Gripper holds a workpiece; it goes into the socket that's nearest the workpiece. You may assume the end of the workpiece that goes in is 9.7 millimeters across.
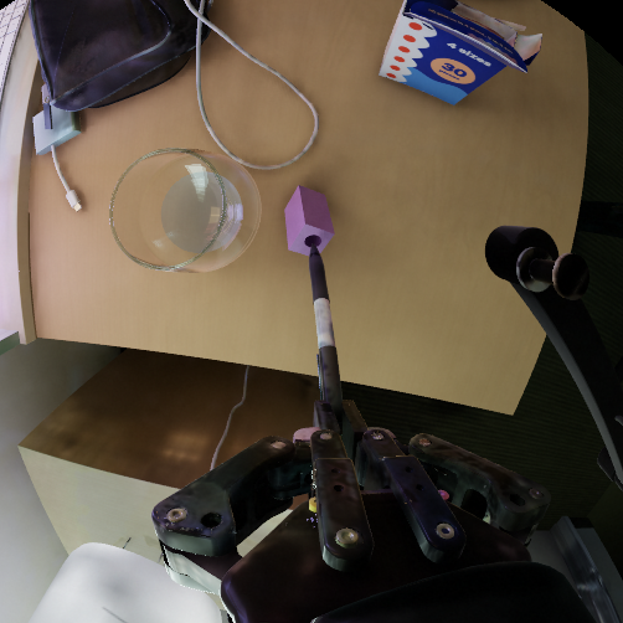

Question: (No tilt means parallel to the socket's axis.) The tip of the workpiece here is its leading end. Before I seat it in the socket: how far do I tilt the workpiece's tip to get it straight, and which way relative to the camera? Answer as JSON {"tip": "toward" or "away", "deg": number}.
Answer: {"tip": "away", "deg": 2}
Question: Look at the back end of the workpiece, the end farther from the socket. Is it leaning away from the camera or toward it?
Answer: Away
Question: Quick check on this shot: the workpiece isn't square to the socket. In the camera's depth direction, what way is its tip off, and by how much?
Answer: Toward the camera, 2°
